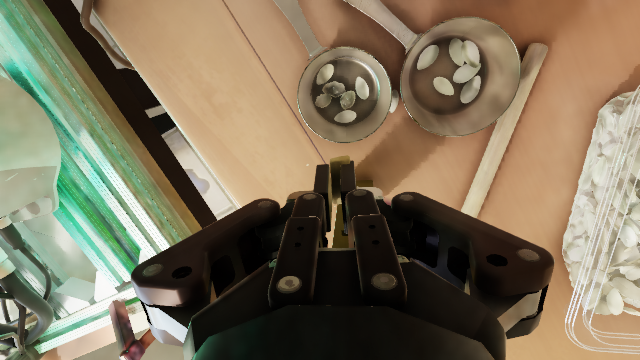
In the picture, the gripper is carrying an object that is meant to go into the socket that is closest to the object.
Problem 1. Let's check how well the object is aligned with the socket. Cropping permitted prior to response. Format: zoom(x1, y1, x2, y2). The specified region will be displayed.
zoom(260, 100, 410, 250)
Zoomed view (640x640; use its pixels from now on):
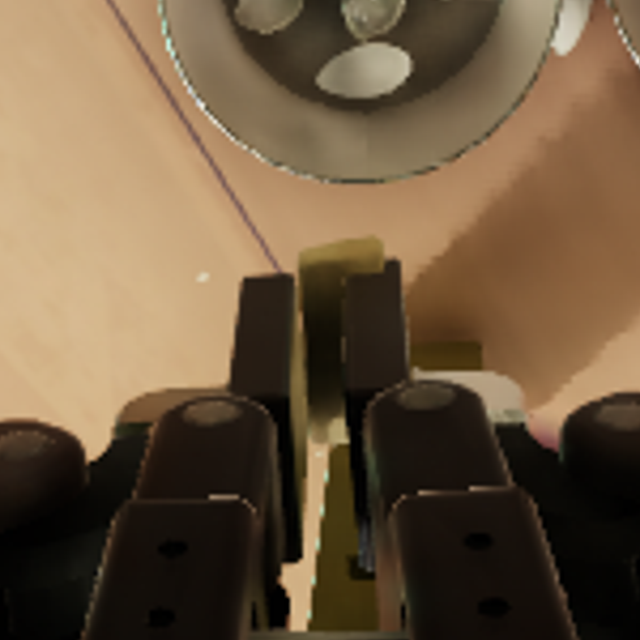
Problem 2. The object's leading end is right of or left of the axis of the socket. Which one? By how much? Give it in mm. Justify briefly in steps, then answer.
Leading end at [346, 441], socket at [391, 567]
Gap along the axis ≈ 18.6 mm
Pushed straight in, it lands at [356, 570]
Its miss has a component of 35.8 px left
Scale that way ≈ 7.58 px/mm
Offset = 35.8 / 7.58 = 4.7 mm
So: 4.7 mm left
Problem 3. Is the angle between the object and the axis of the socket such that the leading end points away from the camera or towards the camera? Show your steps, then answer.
Leading end at [346, 441]
20 mm back along its center line: [341, 298]
If it were straight, that would be at [335, 294]
The difference has a component of 4.0 px towards the camera
At about 2.54 px/mm, that's 4.0 / 2.54 = 1.6 mm
Its rear end leans asin(1.6 / 20) = 5° that way, so its leading end points away from the camera
So: away
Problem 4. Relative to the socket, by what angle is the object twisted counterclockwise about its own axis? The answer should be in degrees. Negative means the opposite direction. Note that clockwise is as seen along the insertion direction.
2
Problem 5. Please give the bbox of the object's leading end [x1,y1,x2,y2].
[307, 431, 385, 452]
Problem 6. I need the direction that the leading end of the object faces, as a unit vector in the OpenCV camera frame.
[0.06, 0.91, 0.41]
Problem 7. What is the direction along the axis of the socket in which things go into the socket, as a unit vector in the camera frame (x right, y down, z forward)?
[0.09, 0.94, 0.34]
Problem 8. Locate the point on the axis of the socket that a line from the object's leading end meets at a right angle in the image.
[383, 439]
